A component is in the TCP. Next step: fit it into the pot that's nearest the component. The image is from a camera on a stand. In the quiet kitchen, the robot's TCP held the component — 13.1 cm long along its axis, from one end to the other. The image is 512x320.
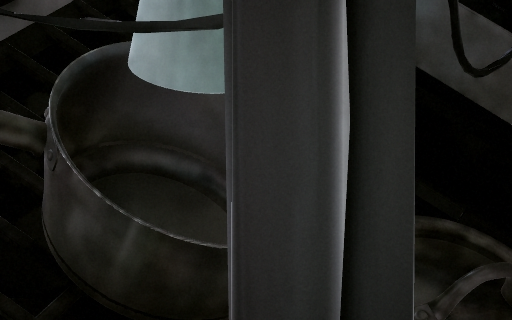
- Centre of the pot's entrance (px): [200, 135]
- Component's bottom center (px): [198, 68]
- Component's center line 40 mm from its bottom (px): [203, 7]
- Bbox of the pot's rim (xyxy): [55, 43, 336, 244]
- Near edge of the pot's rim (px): [164, 229]
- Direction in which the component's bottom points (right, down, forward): [-0.10, 0.90, 0.42]
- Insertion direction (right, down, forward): [-0.33, 0.72, 0.61]
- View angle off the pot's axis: 52.4 degrees
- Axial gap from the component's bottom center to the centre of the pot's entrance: 28.7 mm
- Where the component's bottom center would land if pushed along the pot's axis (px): [185, 102]

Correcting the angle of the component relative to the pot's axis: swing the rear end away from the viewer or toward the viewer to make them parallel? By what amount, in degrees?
Toward, 13.3 degrees

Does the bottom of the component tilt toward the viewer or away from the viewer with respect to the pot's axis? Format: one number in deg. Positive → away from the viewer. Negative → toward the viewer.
-13.3

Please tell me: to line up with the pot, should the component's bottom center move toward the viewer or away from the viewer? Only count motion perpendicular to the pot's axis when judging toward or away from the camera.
Toward

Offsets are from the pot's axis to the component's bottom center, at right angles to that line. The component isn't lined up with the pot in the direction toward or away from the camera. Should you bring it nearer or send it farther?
Nearer

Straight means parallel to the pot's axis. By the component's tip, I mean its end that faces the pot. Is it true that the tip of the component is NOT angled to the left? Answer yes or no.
yes

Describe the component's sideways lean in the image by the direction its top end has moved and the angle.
Left, 15.6°

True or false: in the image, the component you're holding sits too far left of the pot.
True

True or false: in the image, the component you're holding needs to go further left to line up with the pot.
False
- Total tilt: 20.4 degrees
